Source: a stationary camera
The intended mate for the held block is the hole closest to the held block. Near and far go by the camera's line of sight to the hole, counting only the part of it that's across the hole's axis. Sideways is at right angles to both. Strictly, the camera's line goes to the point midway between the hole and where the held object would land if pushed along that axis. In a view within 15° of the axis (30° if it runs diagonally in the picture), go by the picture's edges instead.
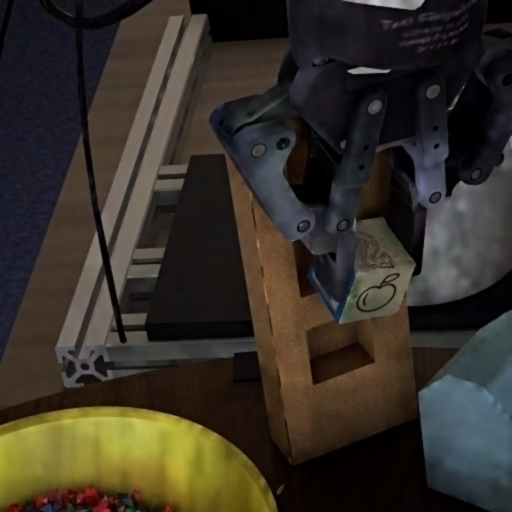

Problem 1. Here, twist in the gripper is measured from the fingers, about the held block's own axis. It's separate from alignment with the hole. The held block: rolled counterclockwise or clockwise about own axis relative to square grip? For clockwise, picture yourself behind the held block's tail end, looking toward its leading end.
clockwise
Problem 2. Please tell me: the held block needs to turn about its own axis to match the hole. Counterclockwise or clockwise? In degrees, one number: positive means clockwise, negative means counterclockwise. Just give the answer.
-15
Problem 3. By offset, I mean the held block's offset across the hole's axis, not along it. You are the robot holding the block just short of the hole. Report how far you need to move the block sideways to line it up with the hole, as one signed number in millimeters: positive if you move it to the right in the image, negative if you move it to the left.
-8.0 mm
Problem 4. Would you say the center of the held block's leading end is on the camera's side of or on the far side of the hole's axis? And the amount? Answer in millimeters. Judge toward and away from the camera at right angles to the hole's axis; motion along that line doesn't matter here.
3.8 mm to the camera's side
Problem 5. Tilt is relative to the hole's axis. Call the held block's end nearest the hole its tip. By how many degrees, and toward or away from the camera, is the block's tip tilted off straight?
14 degrees, toward the camera.
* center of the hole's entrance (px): [329, 257]
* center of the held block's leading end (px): [344, 246]
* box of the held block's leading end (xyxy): [306, 215, 383, 276]
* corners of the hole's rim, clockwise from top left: [292, 239], [358, 215], [365, 274], [300, 298]
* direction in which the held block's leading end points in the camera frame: [-0.42, -0.68, 0.60]
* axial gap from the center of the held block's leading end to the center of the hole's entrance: 5.8 mm
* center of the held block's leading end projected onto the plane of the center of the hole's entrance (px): [338, 239]
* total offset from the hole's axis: 8.8 mm
